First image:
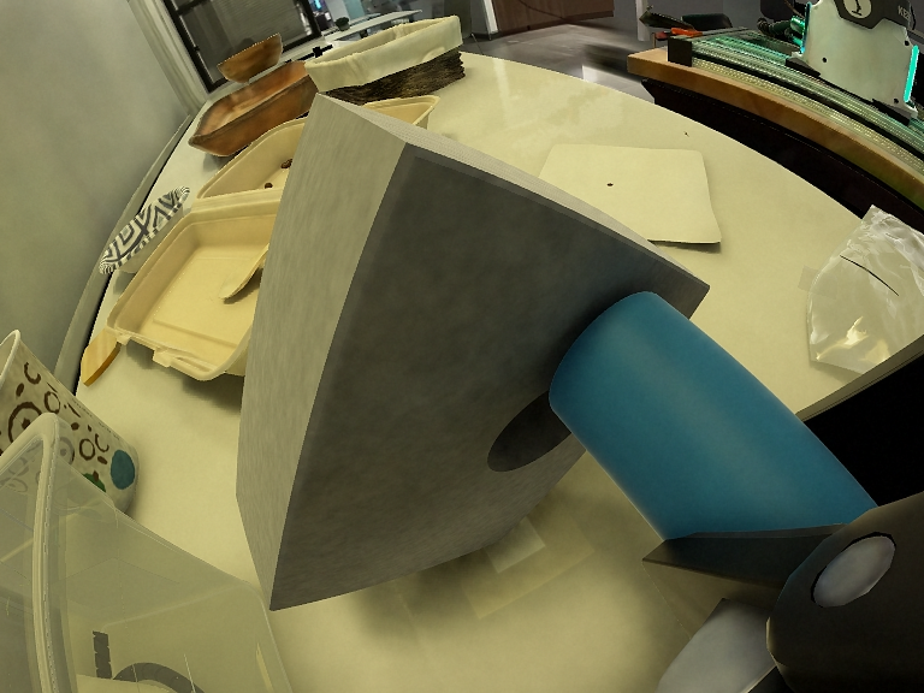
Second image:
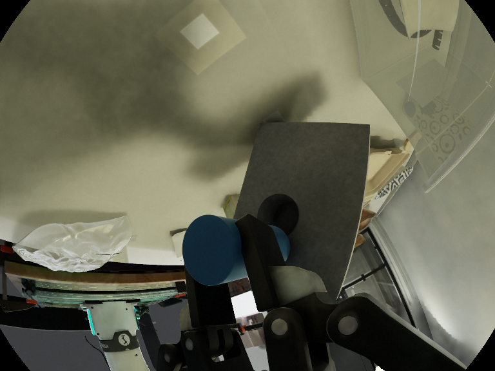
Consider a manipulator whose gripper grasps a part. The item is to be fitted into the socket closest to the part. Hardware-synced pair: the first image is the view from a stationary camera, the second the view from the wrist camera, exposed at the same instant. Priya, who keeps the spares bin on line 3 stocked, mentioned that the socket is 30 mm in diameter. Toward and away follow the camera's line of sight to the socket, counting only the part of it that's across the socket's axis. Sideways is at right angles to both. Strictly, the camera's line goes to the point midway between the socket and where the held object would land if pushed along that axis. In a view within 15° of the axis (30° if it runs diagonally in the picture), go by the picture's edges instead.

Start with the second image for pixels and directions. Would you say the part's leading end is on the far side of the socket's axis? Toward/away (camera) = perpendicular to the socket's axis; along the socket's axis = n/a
Yes
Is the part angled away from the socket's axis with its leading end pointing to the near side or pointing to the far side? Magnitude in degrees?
Far side, 1 deg
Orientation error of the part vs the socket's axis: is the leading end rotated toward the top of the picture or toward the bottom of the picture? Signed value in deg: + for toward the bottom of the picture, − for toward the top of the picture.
-1
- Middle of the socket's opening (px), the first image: (547, 426)
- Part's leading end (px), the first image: (608, 356)
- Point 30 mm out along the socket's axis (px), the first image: (637, 537)
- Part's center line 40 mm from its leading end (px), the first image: (764, 517)
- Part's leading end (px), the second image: (269, 247)
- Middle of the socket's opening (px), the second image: (277, 215)
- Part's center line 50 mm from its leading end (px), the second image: (219, 250)
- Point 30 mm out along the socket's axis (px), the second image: (254, 208)
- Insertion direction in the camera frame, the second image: [0.53, 0.27, 0.80]
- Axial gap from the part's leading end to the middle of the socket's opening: 2 mm
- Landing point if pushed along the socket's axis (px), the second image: (270, 247)
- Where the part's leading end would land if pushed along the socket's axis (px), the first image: (601, 348)
